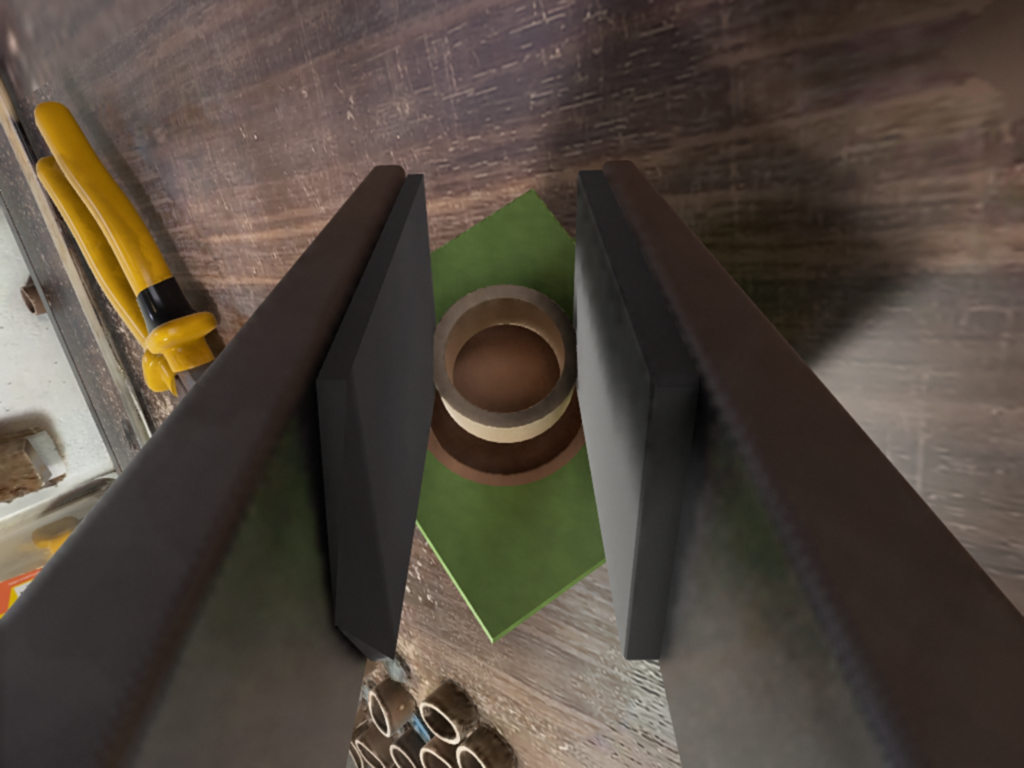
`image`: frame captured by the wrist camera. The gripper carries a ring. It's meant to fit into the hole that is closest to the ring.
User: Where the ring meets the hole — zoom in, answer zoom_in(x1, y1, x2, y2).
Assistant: zoom_in(300, 180, 670, 550)
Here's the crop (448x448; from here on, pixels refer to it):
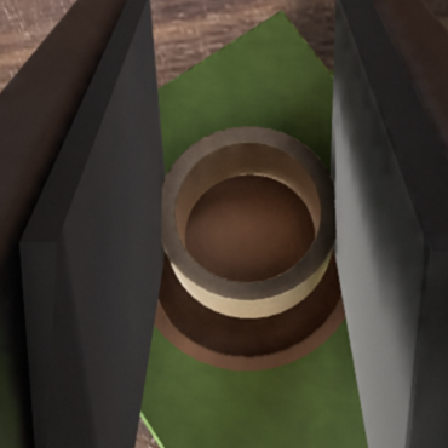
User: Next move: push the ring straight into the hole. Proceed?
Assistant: Yes. It's lined up and straight, so push it straight in.
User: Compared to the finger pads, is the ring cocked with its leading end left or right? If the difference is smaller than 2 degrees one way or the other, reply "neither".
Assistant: neither
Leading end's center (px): x=250, y=237
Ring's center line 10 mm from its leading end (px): x=248, y=213
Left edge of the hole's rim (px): x=146, y=255
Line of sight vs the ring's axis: 16 degrees
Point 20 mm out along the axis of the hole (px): x=241, y=212
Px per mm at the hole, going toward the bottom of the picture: 7.7
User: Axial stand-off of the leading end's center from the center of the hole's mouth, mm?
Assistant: Hard to tell from nearly end-on: roughly 0 to 11 mm. A side view would help.
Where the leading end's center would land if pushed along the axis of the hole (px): x=250, y=242
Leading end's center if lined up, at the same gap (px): x=246, y=249
